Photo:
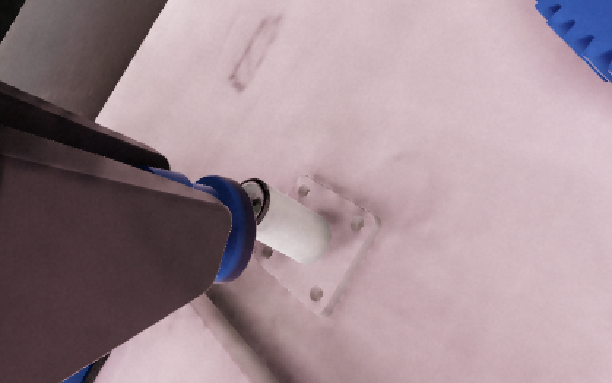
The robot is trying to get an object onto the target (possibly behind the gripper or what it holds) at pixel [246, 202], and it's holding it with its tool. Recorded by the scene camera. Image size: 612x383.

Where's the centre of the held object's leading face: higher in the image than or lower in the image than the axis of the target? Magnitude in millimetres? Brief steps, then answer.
Leading end at [224, 229], target at [246, 202]
Gap along the axis ≈ 5.3 mm
Pushed straight on, it lands at [249, 242]
Its miss has a component of 33.5 px toward the bottom of the picture
Scale that way ≈ 6.74 px/mm
Offset = 33.5 / 6.74 = 5.0 mm
Answer: lower, 5.0 mm
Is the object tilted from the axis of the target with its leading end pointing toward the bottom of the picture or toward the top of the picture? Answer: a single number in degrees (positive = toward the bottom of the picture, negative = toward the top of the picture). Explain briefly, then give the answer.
Leading end at [224, 229]
10 mm back along its center line: [165, 220]
If it were straight, that would be at [171, 201]
The difference has a component of 19.8 px toward the bottom of the picture
At about 7.51 px/mm, that's 19.8 / 7.51 = 2.6 mm
Its tail end leans asin(2.6 / 10) = 15° that way, so its leading end points toward the top of the picture
Answer: -15
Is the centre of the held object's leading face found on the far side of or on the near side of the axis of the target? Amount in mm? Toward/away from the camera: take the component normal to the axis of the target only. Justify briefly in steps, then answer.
Leading end at [224, 229], target at [246, 202]
Gap along the axis ≈ 5.3 mm
Pushed straight on, it lands at [249, 242]
Its miss has a component of 20.5 px to the near side
Scale that way ≈ 4.77 px/mm
Offset = 20.5 / 4.77 = 4.3 mm
Answer: near side, 4.3 mm
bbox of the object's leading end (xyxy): [194, 178, 258, 283]
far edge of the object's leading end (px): [196, 212]
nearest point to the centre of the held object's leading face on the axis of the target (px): [221, 188]
